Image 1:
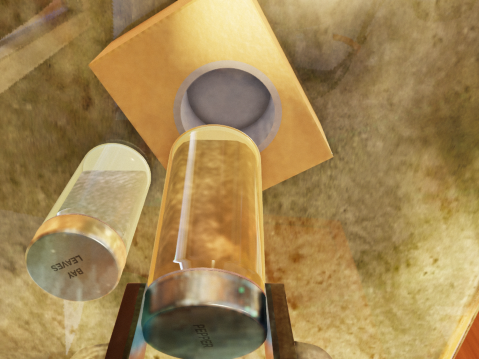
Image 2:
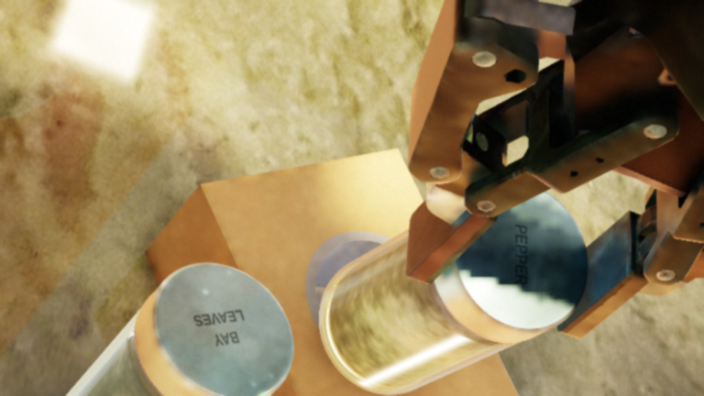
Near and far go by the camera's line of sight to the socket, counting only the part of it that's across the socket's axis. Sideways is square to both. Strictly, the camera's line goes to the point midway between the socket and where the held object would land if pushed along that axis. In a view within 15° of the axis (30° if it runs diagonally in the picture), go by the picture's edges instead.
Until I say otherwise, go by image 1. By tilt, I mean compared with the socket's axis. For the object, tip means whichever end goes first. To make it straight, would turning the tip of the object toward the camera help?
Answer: No
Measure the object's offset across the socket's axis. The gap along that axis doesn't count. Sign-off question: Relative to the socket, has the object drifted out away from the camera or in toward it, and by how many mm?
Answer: Out away from the camera, 17.8 mm
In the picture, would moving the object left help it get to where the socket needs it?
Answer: No
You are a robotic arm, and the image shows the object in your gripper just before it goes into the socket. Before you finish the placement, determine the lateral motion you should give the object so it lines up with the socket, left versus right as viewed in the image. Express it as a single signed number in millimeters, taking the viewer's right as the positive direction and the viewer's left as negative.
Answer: +4.3 mm
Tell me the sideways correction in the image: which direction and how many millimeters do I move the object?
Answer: Right, 4.3 mm
